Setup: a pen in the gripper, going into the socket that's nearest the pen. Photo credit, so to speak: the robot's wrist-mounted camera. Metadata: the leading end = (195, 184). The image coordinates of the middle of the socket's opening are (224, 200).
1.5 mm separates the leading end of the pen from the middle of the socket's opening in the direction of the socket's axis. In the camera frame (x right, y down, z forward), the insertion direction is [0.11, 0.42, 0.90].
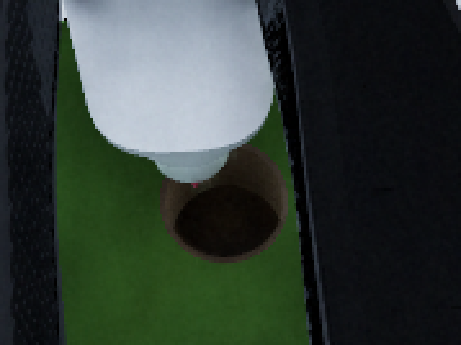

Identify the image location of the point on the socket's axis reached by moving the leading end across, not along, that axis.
(223, 195)

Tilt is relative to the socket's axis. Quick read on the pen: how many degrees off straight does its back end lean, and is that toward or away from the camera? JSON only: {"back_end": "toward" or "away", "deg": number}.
{"back_end": "away", "deg": 7.1}

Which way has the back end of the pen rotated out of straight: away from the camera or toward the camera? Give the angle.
Away from the camera, 7.1°

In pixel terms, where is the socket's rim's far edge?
(217, 145)

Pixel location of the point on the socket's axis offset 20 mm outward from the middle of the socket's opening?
(217, 130)

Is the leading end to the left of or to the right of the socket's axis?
left

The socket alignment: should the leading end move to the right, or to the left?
right

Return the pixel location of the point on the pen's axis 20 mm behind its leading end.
(181, 86)

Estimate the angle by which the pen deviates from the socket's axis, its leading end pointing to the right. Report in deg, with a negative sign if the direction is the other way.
0.4

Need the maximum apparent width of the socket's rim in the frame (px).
117

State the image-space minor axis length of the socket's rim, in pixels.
111

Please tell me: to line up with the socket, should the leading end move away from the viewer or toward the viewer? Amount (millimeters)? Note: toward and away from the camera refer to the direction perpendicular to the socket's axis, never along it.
1.4 mm toward

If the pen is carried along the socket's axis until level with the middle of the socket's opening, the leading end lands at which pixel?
(196, 189)

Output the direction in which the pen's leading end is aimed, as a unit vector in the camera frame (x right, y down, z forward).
[0.12, 0.52, 0.84]

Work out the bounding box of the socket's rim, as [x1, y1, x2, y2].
[166, 145, 282, 257]

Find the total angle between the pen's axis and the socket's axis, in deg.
7.1

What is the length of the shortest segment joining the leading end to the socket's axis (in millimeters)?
2.9
